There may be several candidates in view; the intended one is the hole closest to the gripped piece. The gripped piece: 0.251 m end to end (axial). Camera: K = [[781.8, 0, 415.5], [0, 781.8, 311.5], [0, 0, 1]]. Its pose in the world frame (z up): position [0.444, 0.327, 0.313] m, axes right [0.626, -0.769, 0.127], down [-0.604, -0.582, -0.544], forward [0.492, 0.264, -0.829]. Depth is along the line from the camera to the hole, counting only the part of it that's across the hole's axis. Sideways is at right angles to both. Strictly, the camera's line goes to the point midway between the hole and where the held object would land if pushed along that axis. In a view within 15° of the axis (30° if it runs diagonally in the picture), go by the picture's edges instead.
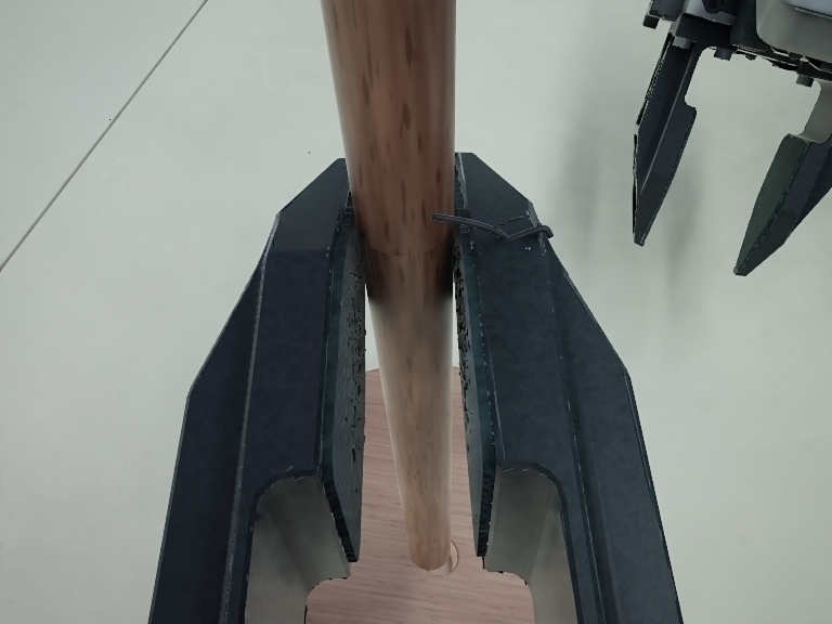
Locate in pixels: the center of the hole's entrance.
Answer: (438, 554)
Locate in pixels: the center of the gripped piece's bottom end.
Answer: (429, 549)
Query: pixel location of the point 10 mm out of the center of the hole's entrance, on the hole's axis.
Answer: (443, 545)
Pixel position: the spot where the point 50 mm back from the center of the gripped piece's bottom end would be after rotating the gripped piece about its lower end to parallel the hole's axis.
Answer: (460, 486)
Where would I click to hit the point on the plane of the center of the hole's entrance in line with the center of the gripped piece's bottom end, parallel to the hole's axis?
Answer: (414, 581)
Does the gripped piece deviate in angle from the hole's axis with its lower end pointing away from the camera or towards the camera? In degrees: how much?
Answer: away, 6°
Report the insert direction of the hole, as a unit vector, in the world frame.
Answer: [0.00, 0.00, -1.00]
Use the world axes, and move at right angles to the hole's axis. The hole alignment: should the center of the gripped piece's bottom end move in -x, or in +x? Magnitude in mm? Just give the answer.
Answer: +x, 12 mm
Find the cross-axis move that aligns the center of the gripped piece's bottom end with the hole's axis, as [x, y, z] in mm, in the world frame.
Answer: [11.9, -0.8, 0.0]
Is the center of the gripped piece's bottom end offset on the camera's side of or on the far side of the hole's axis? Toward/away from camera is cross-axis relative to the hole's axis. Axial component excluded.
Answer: camera's side
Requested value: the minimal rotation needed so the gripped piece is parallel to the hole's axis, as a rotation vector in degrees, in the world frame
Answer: [6, 7, 0]
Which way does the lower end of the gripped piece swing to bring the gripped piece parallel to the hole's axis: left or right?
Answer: left
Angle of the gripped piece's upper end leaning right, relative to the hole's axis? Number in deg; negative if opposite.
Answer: -7
